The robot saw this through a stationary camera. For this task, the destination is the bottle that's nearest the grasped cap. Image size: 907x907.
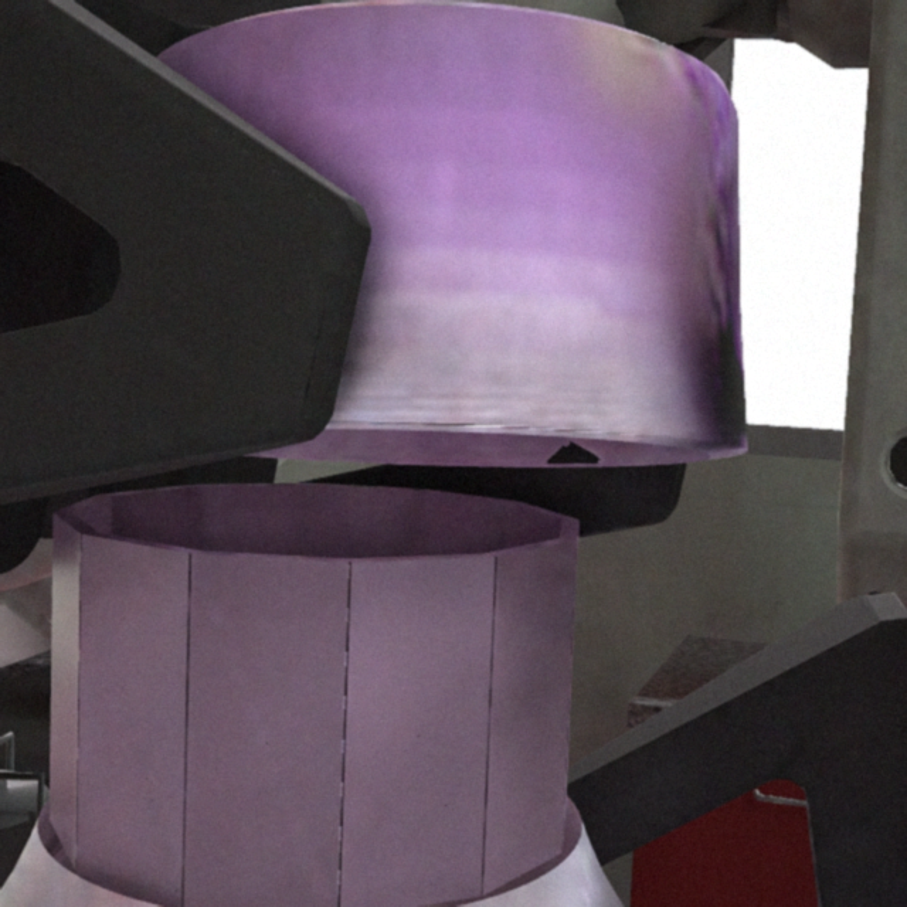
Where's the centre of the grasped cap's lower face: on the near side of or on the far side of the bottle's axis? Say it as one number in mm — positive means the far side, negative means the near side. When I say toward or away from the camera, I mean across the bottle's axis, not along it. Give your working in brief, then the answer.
Leading end at [427, 451], bottle at [322, 515]
Gap along the axis ≈ 6.1 mm
Pushed straight on, it lands at [423, 529]
Its miss has a component of 10.7 px to the near side
Scale that way ≈ 1.86 px/mm
Offset = 10.7 / 1.86 = 5.8 mm
Answer: -5.8

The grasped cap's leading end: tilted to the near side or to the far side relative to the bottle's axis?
Near side

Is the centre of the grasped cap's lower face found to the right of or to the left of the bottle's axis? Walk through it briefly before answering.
Leading end at [427, 451], bottle at [322, 515]
Gap along the axis ≈ 6.1 mm
Pushed straight on, it lands at [423, 529]
Its miss has a component of 102.1 px right
Scale that way ≈ 12.58 px/mm
Offset = 102.1 / 12.58 = 8.1 mm
Answer: Right
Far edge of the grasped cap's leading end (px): [417, 467]
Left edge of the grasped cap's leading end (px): [108, 441]
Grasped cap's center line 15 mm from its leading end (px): [432, 259]
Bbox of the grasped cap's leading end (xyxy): [106, 425, 747, 469]
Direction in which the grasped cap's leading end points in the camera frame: [-0.03, 1.00, -0.06]
